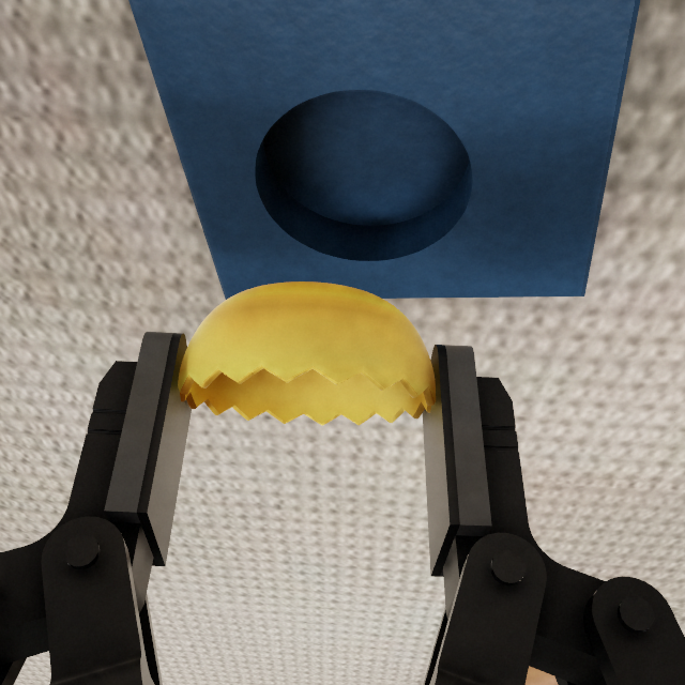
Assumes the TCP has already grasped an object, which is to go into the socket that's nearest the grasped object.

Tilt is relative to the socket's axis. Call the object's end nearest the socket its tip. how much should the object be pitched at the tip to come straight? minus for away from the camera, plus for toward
-24°
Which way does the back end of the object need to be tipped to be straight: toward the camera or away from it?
The back end needs to be tipped toward the camera.
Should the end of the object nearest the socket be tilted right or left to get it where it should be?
right
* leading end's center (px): (311, 299)
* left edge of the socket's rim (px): (254, 170)
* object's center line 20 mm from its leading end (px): (307, 402)
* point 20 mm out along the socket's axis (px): (356, 248)
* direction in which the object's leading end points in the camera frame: [0.03, -0.97, 0.24]
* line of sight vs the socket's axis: 40°
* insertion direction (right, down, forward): [0.08, -0.78, 0.62]
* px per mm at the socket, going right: 4.5
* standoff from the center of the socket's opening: 35.0 mm
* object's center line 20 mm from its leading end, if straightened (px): (299, 383)
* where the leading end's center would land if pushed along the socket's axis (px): (328, 182)
